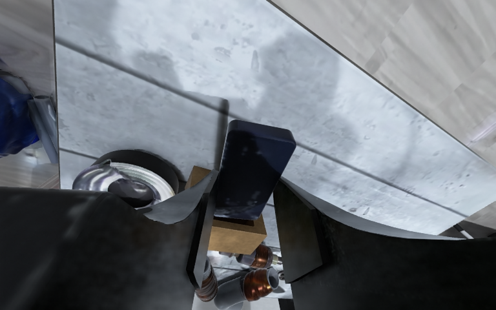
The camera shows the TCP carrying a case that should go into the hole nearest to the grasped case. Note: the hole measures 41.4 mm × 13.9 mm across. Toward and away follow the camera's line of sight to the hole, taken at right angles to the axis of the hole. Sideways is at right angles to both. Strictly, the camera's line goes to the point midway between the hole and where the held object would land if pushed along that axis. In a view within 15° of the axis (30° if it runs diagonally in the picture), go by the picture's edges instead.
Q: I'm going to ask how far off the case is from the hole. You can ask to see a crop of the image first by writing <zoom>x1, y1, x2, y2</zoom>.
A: <zoom>170, 110, 320, 260</zoom>
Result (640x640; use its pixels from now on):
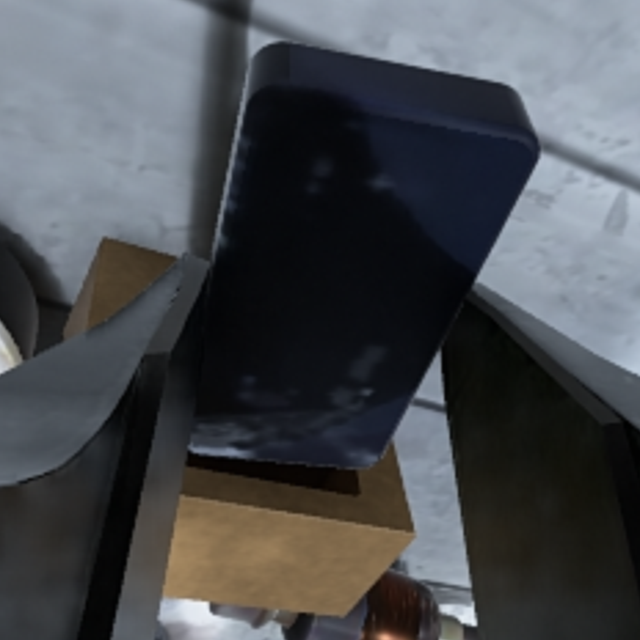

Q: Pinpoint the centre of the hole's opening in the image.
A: [269, 452]

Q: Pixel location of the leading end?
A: [279, 435]

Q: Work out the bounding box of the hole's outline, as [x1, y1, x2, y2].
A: [171, 405, 361, 497]

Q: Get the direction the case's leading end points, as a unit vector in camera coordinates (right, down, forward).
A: [-0.24, 0.75, 0.62]

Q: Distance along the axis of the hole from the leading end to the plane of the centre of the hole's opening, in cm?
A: 0.49 cm

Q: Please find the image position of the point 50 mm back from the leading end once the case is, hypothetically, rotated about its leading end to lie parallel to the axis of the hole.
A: [398, 259]

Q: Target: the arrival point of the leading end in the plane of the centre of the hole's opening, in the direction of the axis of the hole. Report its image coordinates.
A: [269, 450]

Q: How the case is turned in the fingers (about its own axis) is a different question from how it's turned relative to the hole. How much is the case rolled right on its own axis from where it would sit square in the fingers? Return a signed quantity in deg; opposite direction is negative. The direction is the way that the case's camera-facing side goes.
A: 1

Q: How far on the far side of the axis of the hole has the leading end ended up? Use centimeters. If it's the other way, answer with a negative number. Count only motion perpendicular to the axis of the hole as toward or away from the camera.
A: 0.05

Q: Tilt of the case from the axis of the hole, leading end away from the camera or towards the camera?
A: away

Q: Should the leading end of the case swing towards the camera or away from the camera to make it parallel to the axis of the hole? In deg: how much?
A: towards, 13°

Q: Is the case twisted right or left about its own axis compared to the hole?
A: left

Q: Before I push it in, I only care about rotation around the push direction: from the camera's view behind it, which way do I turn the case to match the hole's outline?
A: Counterclockwise

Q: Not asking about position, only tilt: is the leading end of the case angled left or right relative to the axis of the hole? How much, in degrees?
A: right, 8°
